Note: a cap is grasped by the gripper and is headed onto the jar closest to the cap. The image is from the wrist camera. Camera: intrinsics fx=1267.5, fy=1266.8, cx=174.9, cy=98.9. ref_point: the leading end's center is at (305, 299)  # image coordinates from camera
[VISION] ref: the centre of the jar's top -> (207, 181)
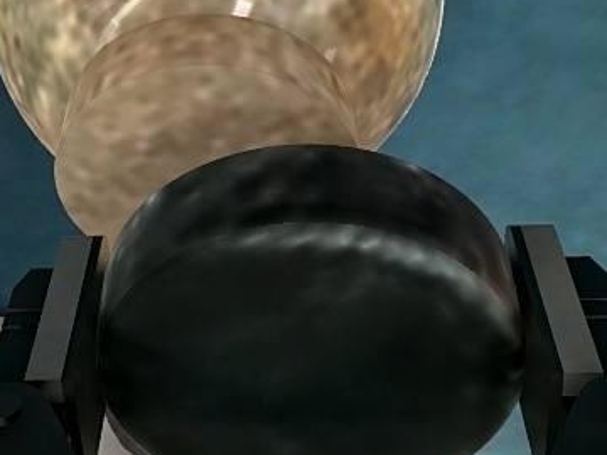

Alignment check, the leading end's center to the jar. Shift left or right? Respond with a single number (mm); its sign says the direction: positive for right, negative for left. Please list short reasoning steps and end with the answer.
Leading end at (305, 299), jar at (207, 181)
Gap along the axis ≈ 26.4 mm
Pushed straight on, it lands at (300, 179)
Its miss has a component of 92.6 px right
Scale that way ≈ 5.71 px/mm
Offset = 92.6 / 5.71 = 16.2 mm
=> -16.2
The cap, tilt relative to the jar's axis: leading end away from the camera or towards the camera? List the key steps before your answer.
Leading end at (305, 299)
10 mm back along its center line: (307, 346)
If it were straight, that would be at (308, 351)
The difference has a component of 3.8 px towards the camera
At about 3.91 px/mm, that's 3.8 / 3.91 = 1.0 mm
Its rear end leans asin(1.0 / 10) = 6° that way, so its leading end points away from the camera
=> Away
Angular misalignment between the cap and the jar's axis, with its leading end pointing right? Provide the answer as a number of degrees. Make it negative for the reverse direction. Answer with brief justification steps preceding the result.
Leading end at (305, 299)
10 mm back along its center line: (307, 346)
If it were straight, that would be at (308, 351)
The difference has a component of 1.0 px left
At about 6.54 px/mm, that's 1.0 / 6.54 = 0.2 mm
Its rear end leans asin(0.2 / 10) = 1° that way, so its leading end points right
=> 1
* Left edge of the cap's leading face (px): (104, 296)
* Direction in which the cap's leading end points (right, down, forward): [0.06, -0.60, 0.79]
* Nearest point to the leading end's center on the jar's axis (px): (204, 300)
